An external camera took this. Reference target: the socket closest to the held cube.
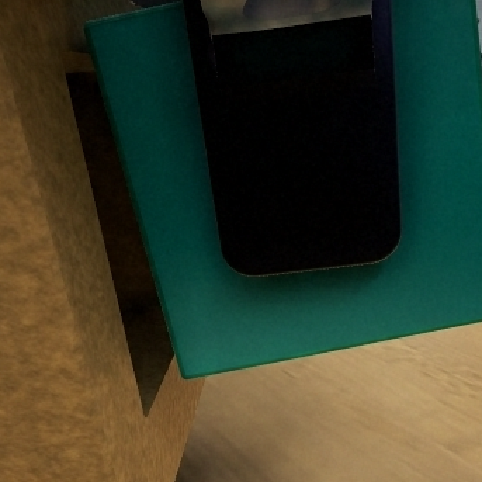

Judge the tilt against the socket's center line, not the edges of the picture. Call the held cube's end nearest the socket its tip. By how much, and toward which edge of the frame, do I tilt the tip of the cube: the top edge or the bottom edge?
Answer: 6° toward the top edge
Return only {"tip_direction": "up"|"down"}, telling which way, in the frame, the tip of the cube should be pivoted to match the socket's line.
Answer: {"tip_direction": "up"}
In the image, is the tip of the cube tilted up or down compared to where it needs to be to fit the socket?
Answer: down
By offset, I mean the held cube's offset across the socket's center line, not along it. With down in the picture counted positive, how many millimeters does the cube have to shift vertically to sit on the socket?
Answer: 2 mm
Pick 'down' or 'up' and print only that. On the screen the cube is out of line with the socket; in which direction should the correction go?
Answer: down
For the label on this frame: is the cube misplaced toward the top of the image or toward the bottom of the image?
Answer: Top
